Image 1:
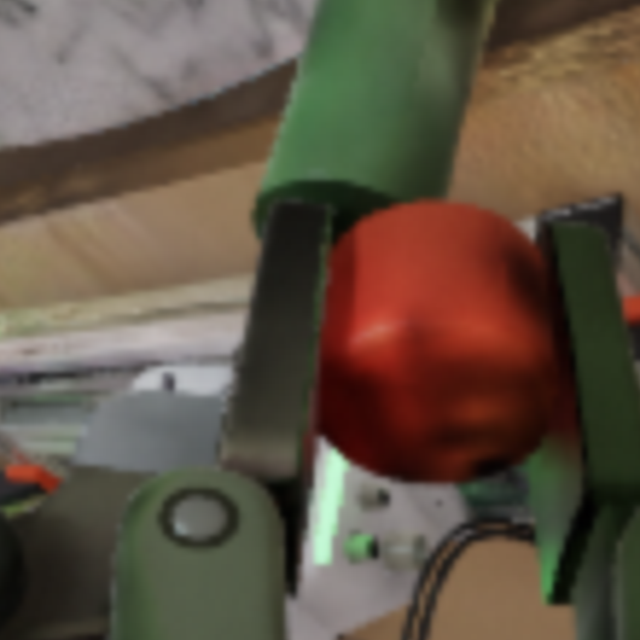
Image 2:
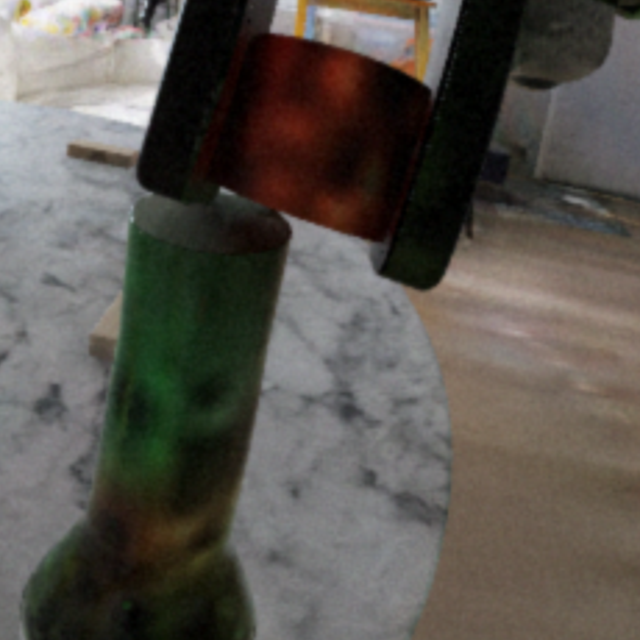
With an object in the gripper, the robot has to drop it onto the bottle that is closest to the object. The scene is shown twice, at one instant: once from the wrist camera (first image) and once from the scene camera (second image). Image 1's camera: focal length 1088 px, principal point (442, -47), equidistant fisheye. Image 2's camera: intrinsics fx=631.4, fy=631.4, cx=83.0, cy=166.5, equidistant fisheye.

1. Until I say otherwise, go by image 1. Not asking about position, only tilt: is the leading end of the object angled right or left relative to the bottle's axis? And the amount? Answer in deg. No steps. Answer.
Left, 7 degrees

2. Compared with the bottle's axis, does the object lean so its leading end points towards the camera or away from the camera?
Away

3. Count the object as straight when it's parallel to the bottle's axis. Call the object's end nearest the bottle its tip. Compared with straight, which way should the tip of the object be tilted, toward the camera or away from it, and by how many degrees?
Toward the camera, 16°
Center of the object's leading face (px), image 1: (435, 288)
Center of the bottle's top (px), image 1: (343, 239)
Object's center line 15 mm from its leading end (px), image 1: (437, 390)
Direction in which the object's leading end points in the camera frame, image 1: [-0.02, -0.42, 0.91]
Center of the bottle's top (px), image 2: (211, 218)
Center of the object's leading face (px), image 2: (299, 208)
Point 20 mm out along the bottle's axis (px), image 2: (229, 63)
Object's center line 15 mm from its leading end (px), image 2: (336, 91)
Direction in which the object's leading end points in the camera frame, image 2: [-0.29, 0.95, 0.13]
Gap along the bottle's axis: 0.4 cm
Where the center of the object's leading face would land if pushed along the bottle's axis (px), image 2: (293, 237)
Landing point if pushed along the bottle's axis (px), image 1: (441, 260)

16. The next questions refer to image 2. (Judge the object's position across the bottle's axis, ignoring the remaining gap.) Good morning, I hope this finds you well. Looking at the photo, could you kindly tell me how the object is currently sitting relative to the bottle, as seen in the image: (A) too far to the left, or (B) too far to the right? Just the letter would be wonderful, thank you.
B

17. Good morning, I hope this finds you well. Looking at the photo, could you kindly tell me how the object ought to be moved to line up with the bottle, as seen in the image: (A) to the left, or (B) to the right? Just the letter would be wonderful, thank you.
A
